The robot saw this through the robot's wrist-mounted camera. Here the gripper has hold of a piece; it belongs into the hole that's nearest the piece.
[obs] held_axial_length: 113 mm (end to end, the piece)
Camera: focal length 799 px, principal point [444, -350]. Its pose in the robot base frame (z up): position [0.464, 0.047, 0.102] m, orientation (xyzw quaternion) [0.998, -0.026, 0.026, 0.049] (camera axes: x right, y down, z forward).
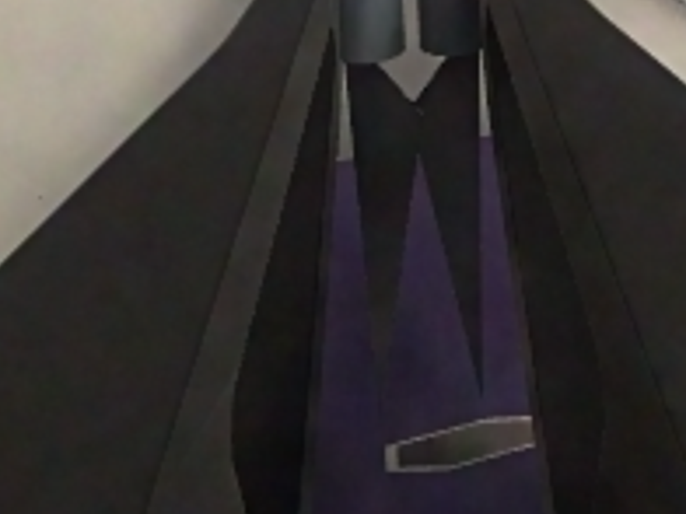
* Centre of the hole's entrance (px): [468, 443]
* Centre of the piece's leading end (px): [431, 407]
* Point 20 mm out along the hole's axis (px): [460, 294]
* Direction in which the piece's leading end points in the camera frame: [0.06, 0.98, -0.18]
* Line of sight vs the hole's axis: 39.5°
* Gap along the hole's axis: 2.6 mm
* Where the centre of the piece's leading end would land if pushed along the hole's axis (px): [432, 426]
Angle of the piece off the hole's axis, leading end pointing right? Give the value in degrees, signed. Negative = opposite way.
0.1
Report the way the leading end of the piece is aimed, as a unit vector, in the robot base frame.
[0.00, -0.96, 0.28]
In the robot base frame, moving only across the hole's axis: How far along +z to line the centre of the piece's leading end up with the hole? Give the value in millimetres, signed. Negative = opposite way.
2.4
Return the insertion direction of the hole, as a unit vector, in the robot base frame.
[0.00, -1.00, 0.00]
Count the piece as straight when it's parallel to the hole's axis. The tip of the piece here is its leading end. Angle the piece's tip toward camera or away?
away
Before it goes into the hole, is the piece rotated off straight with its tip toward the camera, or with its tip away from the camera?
It's rotated with its tip toward the camera.
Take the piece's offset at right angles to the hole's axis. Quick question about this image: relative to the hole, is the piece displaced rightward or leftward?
It's displaced leftward.
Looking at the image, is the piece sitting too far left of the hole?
Yes
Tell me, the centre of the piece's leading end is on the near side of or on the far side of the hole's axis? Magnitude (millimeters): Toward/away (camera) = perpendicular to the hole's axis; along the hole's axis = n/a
2.4 mm to the far side
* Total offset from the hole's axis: 5.0 mm
